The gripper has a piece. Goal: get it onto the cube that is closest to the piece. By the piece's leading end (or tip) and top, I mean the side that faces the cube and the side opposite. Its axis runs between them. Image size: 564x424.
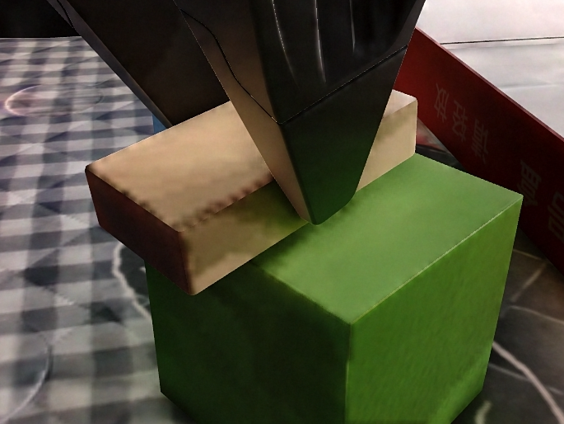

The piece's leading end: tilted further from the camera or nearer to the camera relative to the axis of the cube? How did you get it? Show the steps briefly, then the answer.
If it were straight, the piece would be seen about 60° from end-on
It's seen about 56° from end-on
Its top leans 60 - 56 = 4° nearer to the camera, so its leading end points further from the camera
Final answer: further
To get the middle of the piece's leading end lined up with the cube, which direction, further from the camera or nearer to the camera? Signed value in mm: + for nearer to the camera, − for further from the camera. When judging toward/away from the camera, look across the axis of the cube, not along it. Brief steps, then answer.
Leading end at (267, 188), cube at (332, 191)
Gap along the axis ≈ 4.4 mm
Pushed straight on, it lands at (267, 206)
Its miss has a component of 16.4 px nearer to the camera
Scale that way ≈ 2.44 px/mm
Offset = 16.4 / 2.44 = 6.7 mm
Final answer: -6.7
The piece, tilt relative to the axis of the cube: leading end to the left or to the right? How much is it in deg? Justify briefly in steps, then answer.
Leading end at (267, 188)
10 mm back along its center line: (263, 146)
If it were straight, that would be at (267, 144)
The difference has a component of 3.4 px to the left
At about 5.09 px/mm, that's 3.4 / 5.09 = 0.7 mm
Its top leans asin(0.7 / 10) = 4° that way, so its leading end points to the right
Final answer: 4 degrees right
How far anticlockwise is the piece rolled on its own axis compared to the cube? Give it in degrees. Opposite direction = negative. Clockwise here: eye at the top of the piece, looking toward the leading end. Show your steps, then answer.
Across its leading end, its midline runs from (141, 260) to (365, 133)
Matched to the cube, that would run from (143, 263) to (362, 131)
So it's rolled about 2° clockwise
Final answer: -2
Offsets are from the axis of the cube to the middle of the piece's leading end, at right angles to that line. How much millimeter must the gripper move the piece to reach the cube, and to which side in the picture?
13.6 mm to the right
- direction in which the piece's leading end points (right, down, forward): [0.03, 0.83, 0.56]
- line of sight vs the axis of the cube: 60 degrees
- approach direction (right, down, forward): [-0.03, 0.87, 0.50]
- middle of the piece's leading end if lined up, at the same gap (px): (333, 174)
